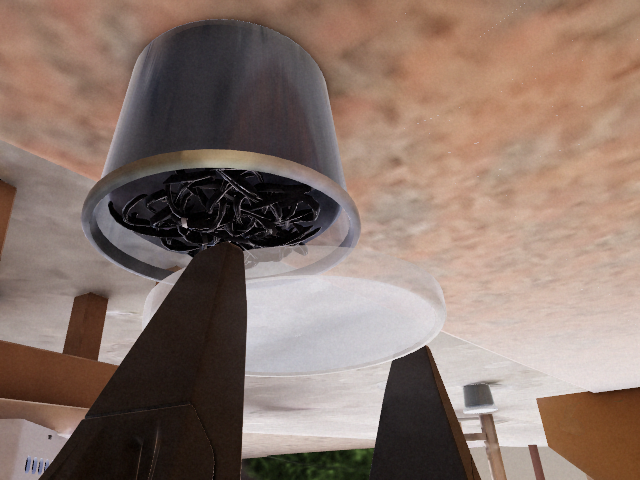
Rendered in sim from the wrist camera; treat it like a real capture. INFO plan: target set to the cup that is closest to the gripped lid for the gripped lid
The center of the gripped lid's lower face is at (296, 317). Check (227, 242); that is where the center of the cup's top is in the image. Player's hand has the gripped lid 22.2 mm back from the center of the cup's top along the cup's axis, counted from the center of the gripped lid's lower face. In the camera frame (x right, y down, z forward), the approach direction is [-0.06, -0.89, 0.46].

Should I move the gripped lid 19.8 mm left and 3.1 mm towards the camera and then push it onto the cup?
No. Swing the gripped lid's tail end 3 degrees away from the camera, pivoting on its leading end. Then make that move, and guide it straight on.

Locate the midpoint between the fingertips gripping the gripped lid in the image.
(333, 308)

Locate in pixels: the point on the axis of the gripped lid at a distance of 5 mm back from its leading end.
(297, 333)

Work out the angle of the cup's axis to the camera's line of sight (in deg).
63

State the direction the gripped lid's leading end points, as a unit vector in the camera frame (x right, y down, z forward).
[-0.06, -0.86, 0.50]

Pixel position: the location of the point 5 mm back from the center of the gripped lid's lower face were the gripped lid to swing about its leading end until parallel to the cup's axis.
(297, 334)

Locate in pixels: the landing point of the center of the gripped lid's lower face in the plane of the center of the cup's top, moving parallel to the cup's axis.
(294, 247)

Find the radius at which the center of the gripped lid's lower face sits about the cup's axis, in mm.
20.0
